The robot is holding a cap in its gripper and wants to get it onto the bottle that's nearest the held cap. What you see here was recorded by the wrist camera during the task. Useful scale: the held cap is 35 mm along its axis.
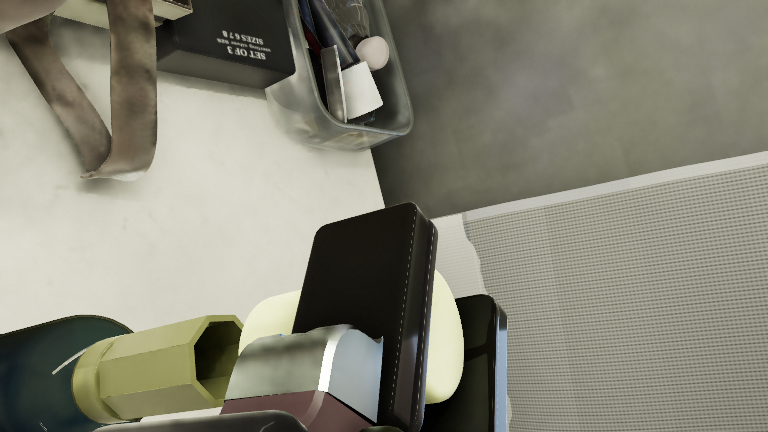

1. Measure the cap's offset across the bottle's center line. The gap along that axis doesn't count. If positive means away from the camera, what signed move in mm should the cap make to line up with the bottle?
+2.4 mm
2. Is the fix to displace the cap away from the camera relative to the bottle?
Yes
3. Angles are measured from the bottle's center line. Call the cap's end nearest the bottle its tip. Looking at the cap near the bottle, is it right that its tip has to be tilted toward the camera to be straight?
No
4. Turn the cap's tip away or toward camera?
away
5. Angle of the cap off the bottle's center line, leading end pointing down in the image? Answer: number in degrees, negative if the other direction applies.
+0.7
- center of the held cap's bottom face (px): (279, 358)
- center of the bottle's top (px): (225, 359)
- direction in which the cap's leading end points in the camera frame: [-0.86, 0.25, 0.45]
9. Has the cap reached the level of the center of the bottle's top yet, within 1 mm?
no
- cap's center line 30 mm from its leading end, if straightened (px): (407, 336)
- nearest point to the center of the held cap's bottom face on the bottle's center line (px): (286, 348)
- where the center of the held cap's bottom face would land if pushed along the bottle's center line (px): (218, 368)
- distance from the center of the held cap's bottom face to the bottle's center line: 2.9 mm
